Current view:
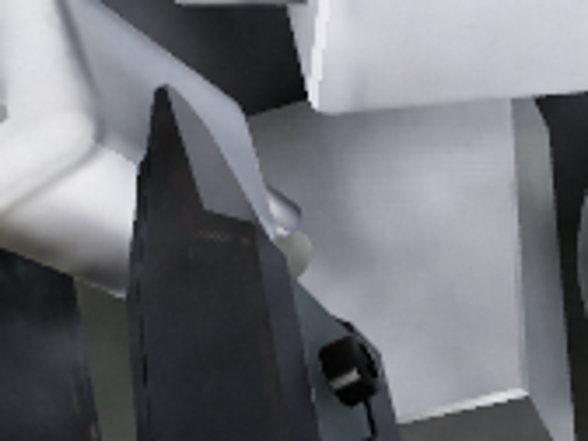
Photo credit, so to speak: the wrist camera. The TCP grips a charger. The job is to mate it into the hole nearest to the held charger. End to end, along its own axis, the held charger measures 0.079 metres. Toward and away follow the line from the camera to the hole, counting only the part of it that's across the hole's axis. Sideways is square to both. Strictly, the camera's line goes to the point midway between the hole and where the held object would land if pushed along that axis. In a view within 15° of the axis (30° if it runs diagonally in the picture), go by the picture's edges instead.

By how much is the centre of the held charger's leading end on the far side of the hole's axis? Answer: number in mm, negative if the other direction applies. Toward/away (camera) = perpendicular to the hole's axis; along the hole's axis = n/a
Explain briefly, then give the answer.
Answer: Leading end at [286, 219], hole at [273, 262]
Gap along the axis ≈ 2.3 mm
Pushed straight in, it lands at [294, 232]
Its miss has a component of 14.1 px away from the camera
Scale that way ≈ 5.26 px/mm
Offset = 14.1 / 5.26 = 2.7 mm
=> +2.7
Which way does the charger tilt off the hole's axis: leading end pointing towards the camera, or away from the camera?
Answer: away
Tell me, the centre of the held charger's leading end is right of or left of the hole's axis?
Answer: right
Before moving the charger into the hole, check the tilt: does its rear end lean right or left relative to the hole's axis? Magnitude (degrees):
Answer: left, 13 degrees
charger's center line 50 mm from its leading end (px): [61, 68]
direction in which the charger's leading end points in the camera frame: [0.43, 0.42, 0.80]
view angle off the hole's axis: 50 degrees
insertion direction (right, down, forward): [0.40, 0.74, 0.54]
